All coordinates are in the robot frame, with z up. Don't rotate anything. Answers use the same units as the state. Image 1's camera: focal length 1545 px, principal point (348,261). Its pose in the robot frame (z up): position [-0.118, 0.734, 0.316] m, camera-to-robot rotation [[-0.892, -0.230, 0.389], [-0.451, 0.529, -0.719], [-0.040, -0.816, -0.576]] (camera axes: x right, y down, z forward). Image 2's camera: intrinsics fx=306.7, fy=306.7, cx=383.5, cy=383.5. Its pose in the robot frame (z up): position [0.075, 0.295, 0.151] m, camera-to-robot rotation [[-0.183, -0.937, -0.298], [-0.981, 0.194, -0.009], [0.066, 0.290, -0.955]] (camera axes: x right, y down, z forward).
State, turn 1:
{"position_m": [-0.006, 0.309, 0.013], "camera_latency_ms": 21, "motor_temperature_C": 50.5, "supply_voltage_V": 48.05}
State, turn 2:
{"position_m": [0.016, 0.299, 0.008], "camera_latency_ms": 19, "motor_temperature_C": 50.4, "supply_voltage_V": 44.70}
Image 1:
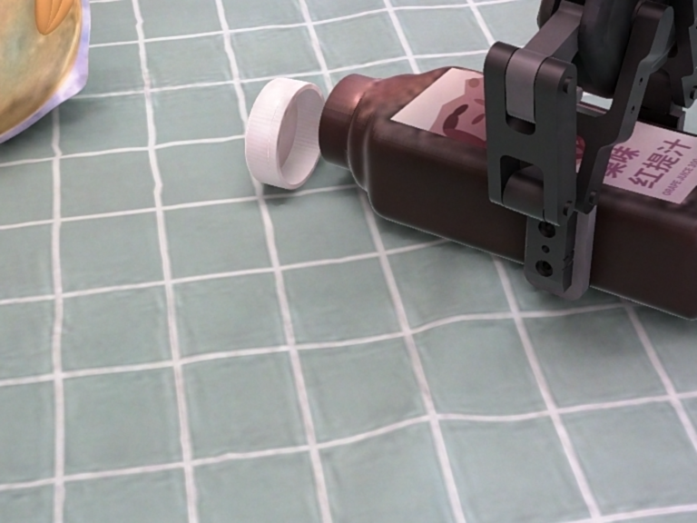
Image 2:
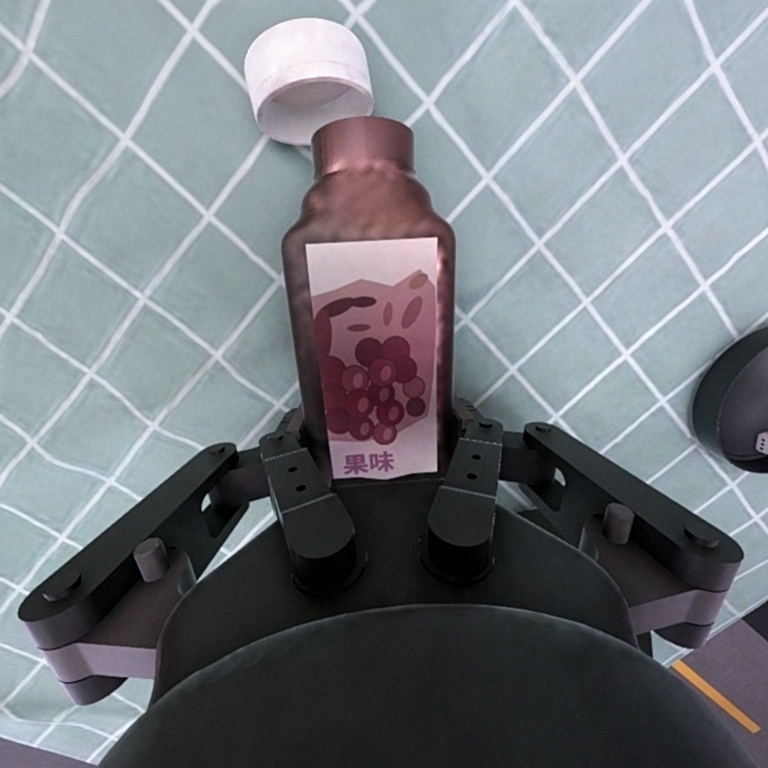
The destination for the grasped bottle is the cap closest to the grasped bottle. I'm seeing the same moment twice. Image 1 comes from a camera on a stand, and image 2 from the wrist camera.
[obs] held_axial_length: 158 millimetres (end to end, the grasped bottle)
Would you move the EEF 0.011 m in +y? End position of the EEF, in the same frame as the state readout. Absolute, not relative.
[0.016, 0.310, 0.008]
